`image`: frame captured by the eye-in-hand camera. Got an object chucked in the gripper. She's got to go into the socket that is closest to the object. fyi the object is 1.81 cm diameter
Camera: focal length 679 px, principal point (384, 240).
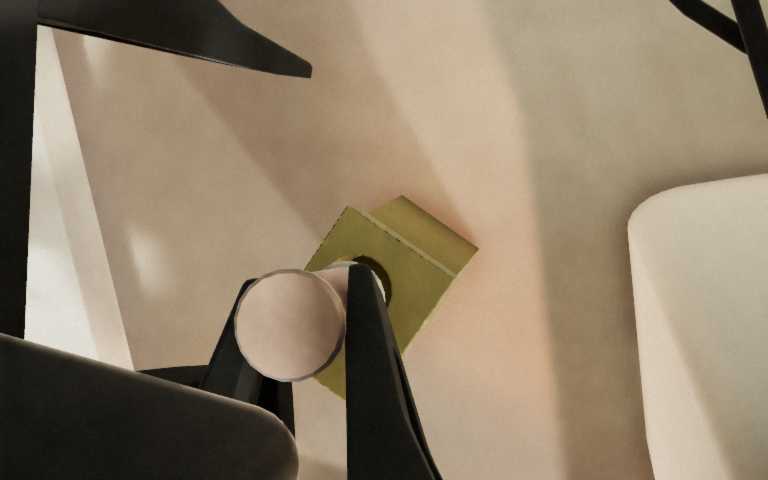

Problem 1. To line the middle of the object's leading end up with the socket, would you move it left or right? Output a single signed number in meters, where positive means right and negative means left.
-0.0032
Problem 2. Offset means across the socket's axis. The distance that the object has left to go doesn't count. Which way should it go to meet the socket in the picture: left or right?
Left
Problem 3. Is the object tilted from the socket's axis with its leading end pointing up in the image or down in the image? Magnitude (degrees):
0.9 degrees up
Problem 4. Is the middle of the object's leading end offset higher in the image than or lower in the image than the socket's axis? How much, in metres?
0.0005 m lower
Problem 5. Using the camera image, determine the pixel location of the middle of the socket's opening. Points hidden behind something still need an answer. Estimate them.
(355, 290)
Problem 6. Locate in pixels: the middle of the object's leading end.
(347, 299)
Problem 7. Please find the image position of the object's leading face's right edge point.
(386, 299)
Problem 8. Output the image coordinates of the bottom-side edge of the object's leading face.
(347, 338)
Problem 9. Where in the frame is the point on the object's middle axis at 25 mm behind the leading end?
(324, 309)
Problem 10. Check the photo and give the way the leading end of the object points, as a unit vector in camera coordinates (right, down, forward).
[0.13, 0.01, 0.99]
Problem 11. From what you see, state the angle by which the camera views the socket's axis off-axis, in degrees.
9.9
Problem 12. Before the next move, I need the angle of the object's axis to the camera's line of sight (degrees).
11.4
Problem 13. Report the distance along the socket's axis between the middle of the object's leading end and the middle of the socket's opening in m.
Unclear from nearly end-on: about 0.0190 to 0.0390 m. A side view would help.
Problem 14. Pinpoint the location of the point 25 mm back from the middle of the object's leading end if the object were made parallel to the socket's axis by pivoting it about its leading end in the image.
(325, 307)
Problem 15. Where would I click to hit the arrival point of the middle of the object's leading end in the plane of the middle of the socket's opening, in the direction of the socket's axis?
(366, 292)
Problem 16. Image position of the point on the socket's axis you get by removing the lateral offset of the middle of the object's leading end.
(334, 297)
